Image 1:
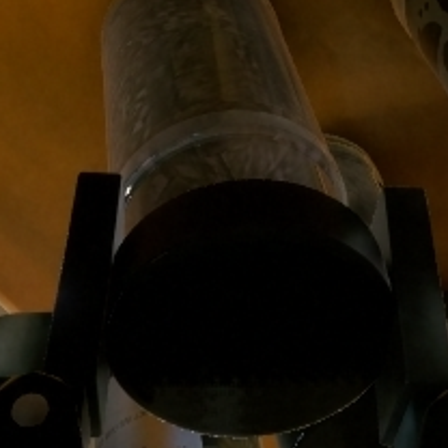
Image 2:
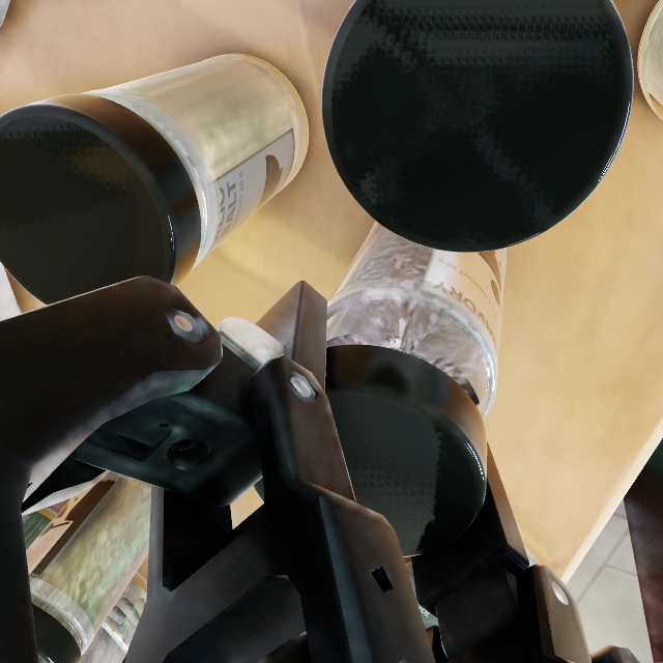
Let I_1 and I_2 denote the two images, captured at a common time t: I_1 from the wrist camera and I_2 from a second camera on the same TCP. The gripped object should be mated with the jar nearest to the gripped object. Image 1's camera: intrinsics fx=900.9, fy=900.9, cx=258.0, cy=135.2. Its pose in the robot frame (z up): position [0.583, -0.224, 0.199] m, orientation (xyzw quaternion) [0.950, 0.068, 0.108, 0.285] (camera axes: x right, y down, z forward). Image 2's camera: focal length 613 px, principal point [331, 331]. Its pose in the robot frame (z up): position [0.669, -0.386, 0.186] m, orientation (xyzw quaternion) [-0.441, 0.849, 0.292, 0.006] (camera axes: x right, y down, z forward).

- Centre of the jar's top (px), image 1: [232, 229]
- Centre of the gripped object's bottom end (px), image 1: [247, 289]
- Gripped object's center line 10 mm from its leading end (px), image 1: [251, 334]
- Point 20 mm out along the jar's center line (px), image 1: [249, 308]
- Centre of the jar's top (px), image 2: [394, 379]
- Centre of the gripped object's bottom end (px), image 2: [370, 436]
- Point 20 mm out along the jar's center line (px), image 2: [375, 436]
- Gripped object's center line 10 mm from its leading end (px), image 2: [361, 473]
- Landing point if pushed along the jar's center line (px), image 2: [387, 385]
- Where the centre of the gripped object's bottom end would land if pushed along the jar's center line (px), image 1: [231, 219]

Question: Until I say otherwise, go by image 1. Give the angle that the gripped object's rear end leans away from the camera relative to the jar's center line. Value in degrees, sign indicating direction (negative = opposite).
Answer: -2

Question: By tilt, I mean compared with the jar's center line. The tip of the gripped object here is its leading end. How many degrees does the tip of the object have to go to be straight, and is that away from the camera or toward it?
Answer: 2°, toward the camera

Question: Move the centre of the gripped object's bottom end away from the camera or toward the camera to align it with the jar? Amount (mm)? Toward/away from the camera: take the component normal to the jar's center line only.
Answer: 2 mm away

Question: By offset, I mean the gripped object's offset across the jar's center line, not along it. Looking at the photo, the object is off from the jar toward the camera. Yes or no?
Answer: Yes

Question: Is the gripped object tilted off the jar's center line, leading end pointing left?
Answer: No

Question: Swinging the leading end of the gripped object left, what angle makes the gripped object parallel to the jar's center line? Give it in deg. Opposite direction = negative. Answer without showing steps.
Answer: +5
